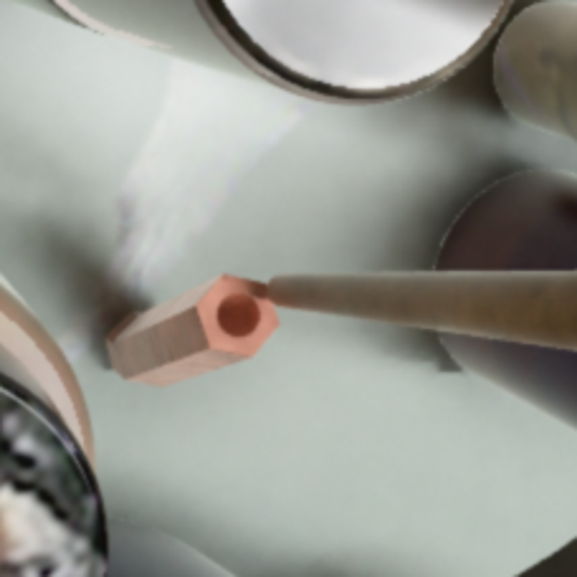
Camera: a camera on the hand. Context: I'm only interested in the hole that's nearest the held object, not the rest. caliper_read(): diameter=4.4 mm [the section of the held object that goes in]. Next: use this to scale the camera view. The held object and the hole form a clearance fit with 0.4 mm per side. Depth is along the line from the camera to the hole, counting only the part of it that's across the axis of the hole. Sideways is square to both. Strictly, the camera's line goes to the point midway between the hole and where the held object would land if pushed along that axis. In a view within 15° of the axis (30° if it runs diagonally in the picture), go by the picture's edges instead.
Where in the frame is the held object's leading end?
(278, 289)

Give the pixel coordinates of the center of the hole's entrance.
(238, 315)

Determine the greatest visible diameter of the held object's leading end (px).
31

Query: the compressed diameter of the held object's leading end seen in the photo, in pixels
29

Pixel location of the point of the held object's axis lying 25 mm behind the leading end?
(349, 294)

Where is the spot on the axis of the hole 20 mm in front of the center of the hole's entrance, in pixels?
(293, 292)

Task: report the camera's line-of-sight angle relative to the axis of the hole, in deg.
18.2

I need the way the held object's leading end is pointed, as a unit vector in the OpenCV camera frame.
[-0.49, 0.02, 0.87]

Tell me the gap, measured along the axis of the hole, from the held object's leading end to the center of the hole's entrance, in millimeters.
1.6

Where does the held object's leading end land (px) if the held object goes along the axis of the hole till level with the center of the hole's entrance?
(273, 291)

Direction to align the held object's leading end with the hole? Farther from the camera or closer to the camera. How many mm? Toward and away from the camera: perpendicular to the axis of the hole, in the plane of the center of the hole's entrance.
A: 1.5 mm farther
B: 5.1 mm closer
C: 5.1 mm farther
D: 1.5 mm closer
B

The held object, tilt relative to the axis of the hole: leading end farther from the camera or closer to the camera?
Farther

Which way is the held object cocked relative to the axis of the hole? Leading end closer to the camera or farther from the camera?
Farther

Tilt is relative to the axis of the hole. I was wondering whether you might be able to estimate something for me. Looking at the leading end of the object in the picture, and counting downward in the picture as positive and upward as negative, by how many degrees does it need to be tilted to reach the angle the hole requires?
+7.9°

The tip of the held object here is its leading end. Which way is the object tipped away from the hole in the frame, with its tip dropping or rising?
rising
